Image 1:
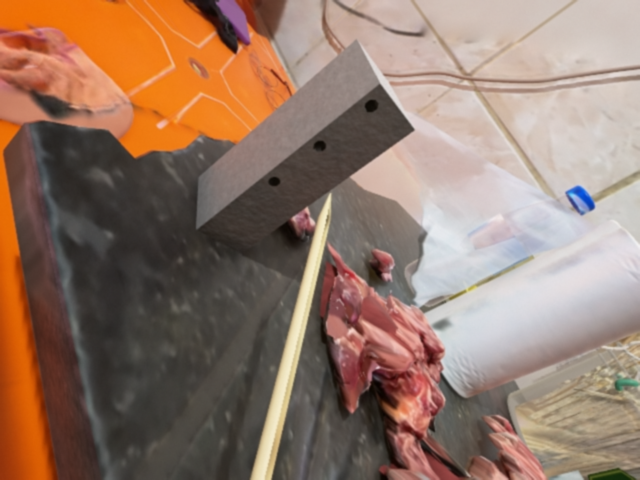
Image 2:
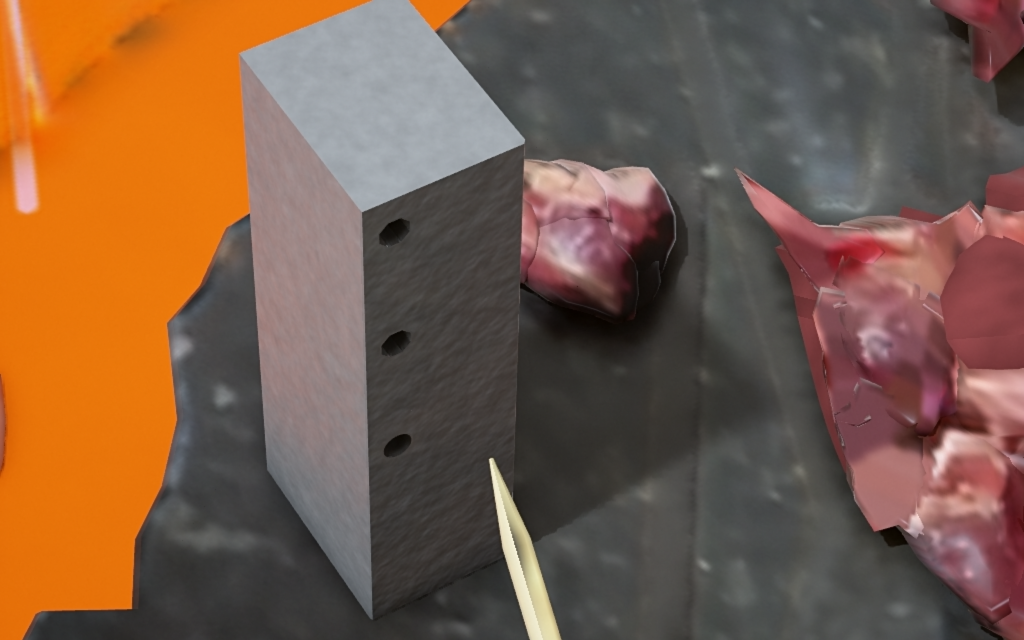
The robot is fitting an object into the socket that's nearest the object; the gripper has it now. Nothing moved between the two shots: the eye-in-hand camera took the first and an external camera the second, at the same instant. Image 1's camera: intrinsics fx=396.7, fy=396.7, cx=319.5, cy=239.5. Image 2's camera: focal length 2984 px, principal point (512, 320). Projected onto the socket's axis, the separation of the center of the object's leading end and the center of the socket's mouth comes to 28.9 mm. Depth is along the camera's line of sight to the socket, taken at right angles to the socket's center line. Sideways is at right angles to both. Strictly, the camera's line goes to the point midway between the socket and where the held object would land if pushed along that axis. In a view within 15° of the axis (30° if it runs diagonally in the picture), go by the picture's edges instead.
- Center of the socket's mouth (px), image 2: (396, 343)
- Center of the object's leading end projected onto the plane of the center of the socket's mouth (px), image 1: (319, 151)
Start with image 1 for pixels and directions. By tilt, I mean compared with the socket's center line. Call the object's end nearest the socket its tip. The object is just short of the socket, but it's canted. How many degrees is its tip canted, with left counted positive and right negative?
-18.1°
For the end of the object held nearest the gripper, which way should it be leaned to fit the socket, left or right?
right
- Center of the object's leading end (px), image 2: (491, 459)
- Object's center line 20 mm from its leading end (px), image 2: (523, 564)
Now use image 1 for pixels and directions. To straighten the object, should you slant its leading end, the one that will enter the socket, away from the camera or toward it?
toward
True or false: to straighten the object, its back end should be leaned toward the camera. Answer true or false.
false
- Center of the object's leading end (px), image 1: (330, 193)
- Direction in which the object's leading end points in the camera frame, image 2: [-0.27, -0.86, 0.44]
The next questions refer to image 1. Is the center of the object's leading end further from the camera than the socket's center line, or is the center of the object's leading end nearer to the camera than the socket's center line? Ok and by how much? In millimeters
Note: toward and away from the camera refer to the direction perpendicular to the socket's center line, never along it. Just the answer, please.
2.7 mm further
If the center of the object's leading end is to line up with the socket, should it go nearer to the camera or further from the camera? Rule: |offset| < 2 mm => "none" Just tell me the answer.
Nearer
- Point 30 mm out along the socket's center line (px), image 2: (484, 461)
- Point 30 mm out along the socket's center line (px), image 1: (331, 190)
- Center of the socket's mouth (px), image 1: (319, 146)
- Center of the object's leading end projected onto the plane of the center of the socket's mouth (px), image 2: (406, 346)
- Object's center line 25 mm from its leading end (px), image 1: (320, 236)
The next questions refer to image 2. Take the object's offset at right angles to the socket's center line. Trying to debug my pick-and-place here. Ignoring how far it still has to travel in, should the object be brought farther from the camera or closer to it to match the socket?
Closer
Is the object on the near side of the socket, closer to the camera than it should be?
No
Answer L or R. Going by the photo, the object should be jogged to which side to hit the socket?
L
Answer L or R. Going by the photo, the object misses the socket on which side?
R
